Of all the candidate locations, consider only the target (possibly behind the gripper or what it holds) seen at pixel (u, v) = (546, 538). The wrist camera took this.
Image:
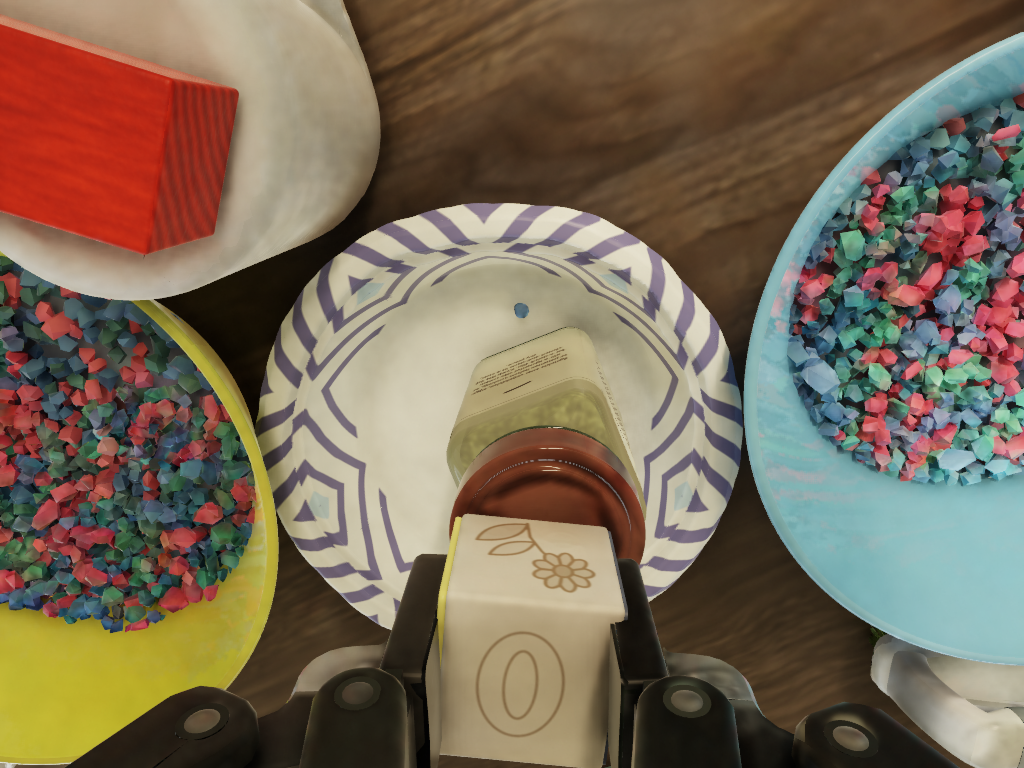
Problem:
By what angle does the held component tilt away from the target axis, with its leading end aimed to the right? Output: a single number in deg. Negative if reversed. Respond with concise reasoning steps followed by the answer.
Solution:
Leading end at x=525, y=588
20 mm back along its center line: x=524, y=648
If it were straight, that would be at x=523, y=652
The difference has a component of 1.4 px to the right
At about 5.84 px/mm, that's 1.4 / 5.84 = 0.2 mm
Its back end leans asin(0.2 / 20) = 1° that way, so its leading end points to the left
=> -1
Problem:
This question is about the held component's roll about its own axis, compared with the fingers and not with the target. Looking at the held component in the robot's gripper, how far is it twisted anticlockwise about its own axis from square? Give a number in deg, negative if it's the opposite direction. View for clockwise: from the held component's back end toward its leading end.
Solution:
-5
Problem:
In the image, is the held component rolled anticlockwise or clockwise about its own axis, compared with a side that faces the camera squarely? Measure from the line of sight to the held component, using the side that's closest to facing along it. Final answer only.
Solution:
Clockwise
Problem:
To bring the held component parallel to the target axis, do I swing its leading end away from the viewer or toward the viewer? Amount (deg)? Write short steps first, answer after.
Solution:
Leading end at x=525, y=588
20 mm back along its center line: x=524, y=648
If it were straight, that would be at x=523, y=652
The difference has a component of 3.6 px toward the viewer
At about 4.98 px/mm, that's 3.6 / 4.98 = 0.7 mm
Its back end leans asin(0.7 / 20) = 2° that way, so its leading end points away from the viewer
=> Toward, 2°
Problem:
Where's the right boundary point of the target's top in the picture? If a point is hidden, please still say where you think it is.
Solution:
x=646, y=540
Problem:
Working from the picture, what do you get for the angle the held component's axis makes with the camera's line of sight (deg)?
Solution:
30°
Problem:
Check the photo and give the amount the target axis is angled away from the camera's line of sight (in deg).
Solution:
28°
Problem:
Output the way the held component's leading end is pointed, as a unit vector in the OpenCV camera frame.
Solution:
[0.02, -0.26, 0.97]
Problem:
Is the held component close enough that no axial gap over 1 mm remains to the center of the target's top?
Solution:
No
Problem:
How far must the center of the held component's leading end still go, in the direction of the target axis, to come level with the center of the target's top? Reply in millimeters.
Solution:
20.6 mm
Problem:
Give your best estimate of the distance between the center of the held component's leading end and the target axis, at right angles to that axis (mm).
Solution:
4.3 mm
